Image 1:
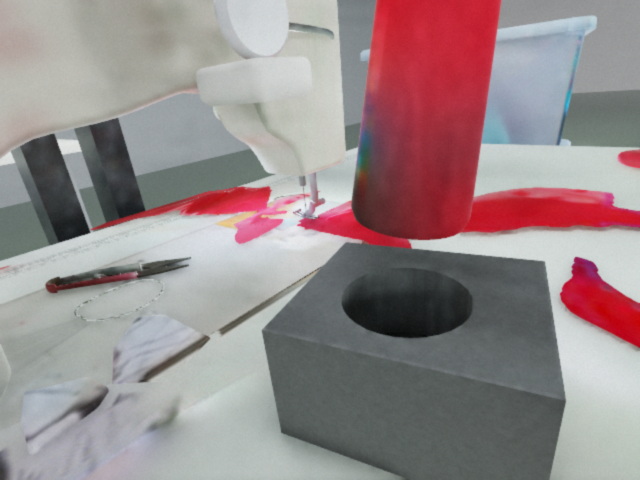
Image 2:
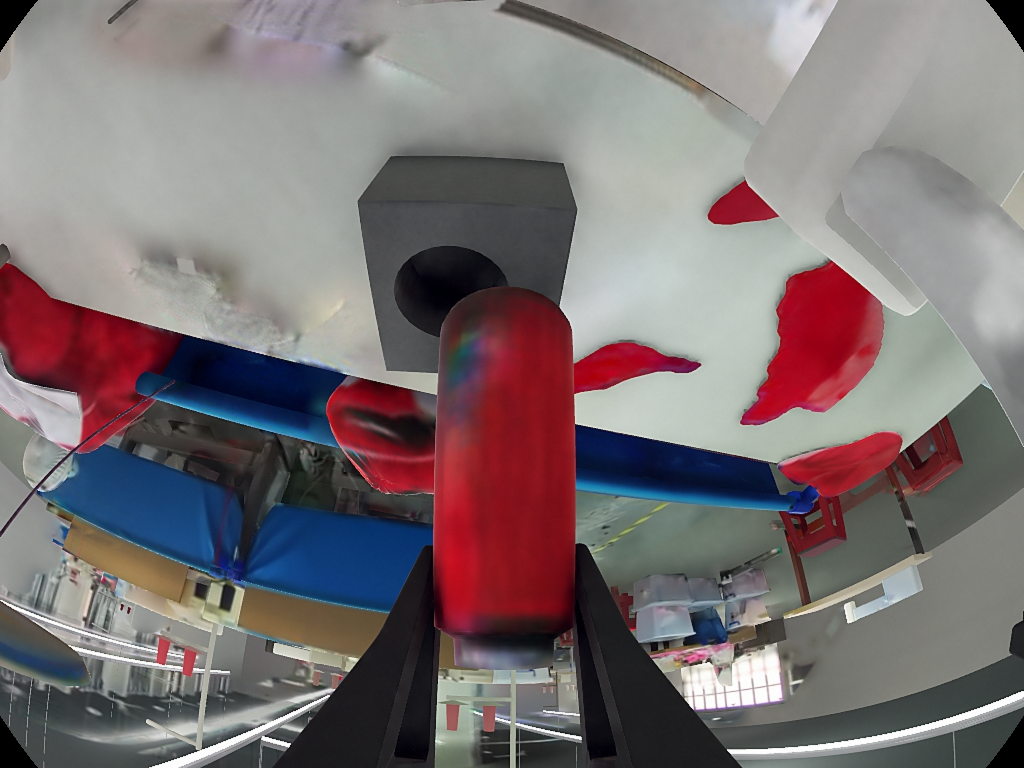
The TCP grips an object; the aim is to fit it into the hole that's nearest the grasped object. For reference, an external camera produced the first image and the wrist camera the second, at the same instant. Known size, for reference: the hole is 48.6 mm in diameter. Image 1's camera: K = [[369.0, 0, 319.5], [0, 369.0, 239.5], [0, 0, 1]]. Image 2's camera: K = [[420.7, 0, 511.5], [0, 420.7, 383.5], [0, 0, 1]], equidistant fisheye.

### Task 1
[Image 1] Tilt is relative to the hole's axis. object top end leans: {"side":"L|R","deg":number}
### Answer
{"side":"R","deg":7.2}

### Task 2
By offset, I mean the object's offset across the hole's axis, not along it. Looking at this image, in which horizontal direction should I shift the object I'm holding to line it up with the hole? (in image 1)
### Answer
To the left.

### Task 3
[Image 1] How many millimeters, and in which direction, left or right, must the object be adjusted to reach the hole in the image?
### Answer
1 mm, left

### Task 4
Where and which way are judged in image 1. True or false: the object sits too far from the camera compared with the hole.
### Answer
True

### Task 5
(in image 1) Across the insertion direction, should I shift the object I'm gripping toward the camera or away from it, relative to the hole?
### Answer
I should shift it toward the camera.
